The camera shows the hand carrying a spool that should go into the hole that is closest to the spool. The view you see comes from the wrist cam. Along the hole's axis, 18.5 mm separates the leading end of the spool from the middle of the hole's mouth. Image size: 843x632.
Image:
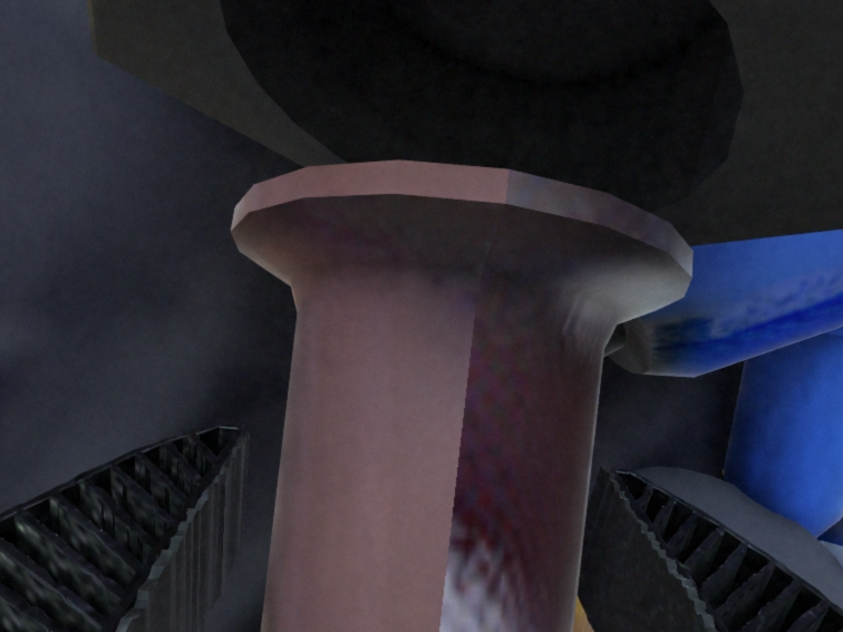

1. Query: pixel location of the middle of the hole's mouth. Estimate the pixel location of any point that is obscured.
(461, 115)
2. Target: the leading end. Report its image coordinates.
(456, 260)
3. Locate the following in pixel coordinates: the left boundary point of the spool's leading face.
(244, 231)
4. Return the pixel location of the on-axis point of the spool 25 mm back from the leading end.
(440, 396)
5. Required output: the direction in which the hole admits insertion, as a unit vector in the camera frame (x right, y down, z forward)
[0.31, -0.94, 0.16]
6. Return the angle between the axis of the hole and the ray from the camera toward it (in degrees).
58.7
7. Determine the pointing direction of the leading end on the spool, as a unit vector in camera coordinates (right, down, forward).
[0.12, -0.98, 0.15]
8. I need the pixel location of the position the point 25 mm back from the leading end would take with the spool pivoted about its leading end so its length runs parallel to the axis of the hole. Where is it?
(413, 390)
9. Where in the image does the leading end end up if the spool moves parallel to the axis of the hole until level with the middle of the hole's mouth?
(485, 171)
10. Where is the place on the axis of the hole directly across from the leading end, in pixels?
(426, 219)
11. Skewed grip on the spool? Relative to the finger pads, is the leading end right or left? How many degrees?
0.3 degrees right
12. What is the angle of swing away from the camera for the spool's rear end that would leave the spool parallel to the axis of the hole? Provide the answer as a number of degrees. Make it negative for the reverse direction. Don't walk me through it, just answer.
-0.2
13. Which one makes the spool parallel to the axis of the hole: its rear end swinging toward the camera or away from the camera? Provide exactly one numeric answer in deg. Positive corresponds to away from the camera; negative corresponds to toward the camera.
-0.2
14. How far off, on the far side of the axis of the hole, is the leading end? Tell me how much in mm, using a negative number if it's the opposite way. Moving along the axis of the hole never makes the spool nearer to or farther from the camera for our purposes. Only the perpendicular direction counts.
15.5
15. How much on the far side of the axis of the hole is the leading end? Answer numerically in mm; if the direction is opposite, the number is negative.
15.5
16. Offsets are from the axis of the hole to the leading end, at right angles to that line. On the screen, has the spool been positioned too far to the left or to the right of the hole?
It has been positioned too far to the right.
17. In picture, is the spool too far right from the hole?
Yes
